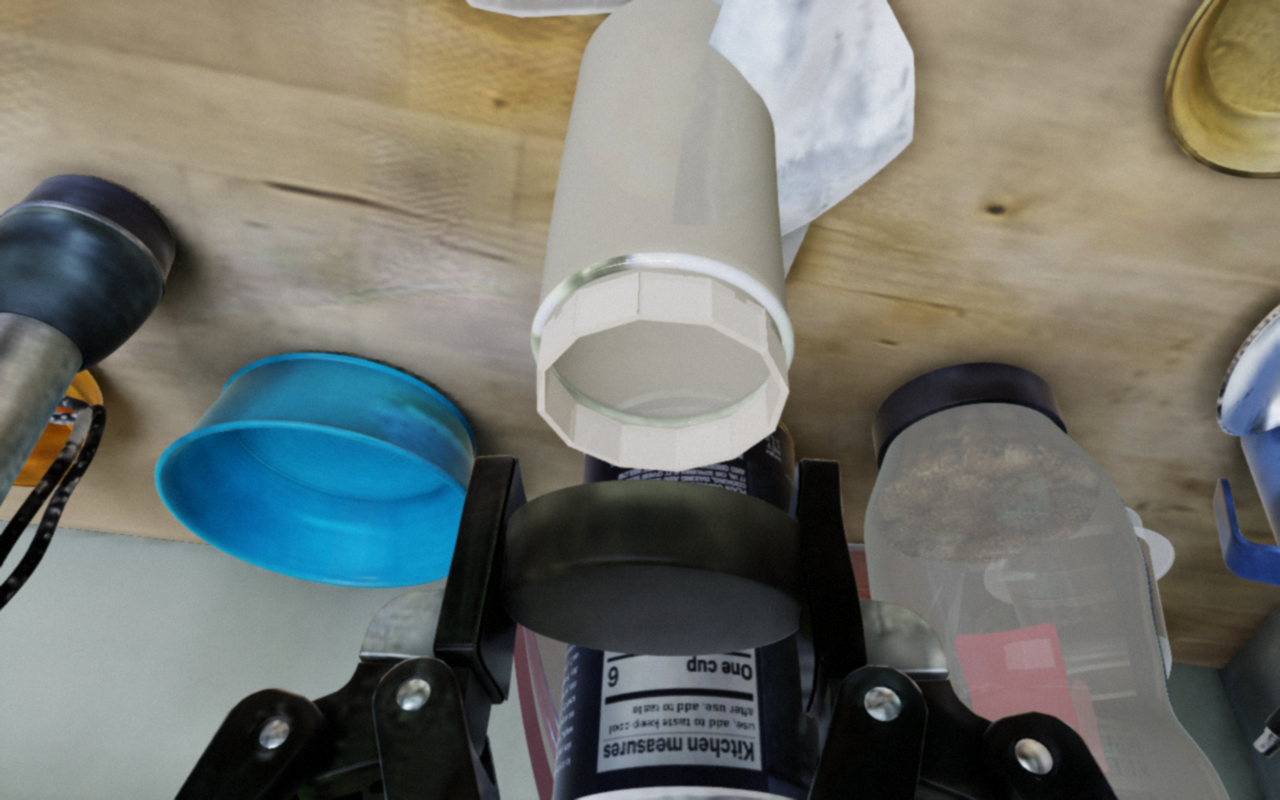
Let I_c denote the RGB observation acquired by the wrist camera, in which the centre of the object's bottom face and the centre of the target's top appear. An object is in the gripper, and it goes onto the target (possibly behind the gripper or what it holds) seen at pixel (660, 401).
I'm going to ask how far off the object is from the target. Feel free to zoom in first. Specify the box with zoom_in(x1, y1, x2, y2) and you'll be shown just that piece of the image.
zoom_in(460, 290, 910, 740)
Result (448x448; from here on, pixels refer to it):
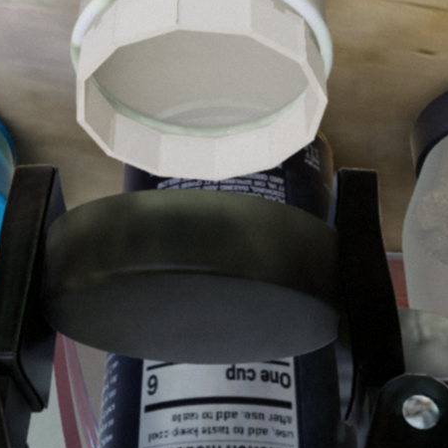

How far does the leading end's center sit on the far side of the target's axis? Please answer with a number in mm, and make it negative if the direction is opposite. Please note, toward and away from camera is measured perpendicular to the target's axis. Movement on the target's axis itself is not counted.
11

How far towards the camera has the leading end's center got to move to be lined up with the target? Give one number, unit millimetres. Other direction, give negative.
11

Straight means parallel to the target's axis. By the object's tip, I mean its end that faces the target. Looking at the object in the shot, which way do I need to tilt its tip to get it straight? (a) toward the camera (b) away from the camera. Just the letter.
b

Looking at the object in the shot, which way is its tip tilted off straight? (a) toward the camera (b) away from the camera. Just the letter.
a

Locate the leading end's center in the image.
(194, 250)

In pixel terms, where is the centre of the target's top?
(199, 111)

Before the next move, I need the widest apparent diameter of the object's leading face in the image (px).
298 px

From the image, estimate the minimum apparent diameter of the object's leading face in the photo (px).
111 px

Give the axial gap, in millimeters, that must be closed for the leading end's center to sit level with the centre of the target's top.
22 mm

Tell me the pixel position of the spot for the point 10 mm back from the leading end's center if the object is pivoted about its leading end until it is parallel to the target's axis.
(192, 303)

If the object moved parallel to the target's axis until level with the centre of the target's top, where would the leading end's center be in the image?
(197, 148)
